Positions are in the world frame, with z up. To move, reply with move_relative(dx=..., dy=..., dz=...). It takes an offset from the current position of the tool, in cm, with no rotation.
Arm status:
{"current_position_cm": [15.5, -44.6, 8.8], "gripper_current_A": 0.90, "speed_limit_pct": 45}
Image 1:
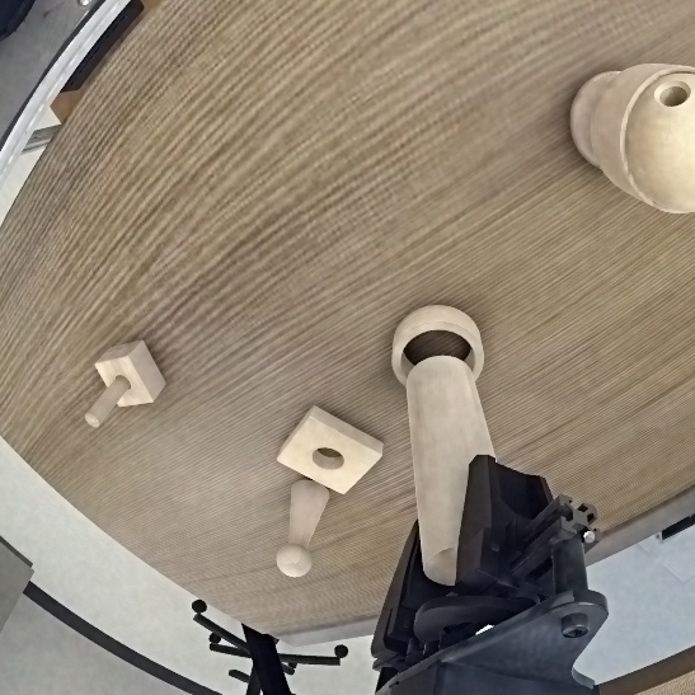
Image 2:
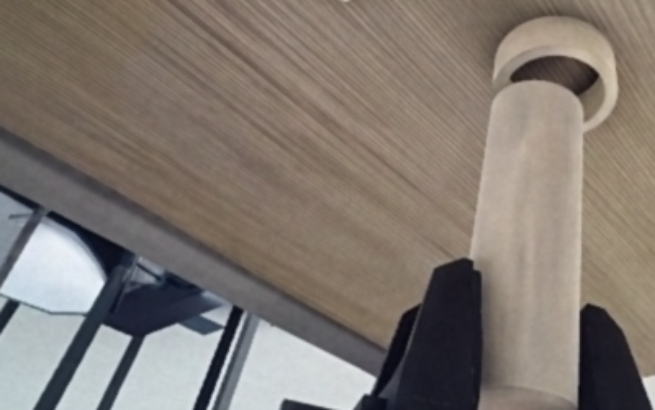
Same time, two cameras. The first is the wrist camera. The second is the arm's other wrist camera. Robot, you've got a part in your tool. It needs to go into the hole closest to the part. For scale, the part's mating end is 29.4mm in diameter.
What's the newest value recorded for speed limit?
45%
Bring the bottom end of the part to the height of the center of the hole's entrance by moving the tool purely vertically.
move_relative(dx=0.0, dy=0.0, dz=-0.7)
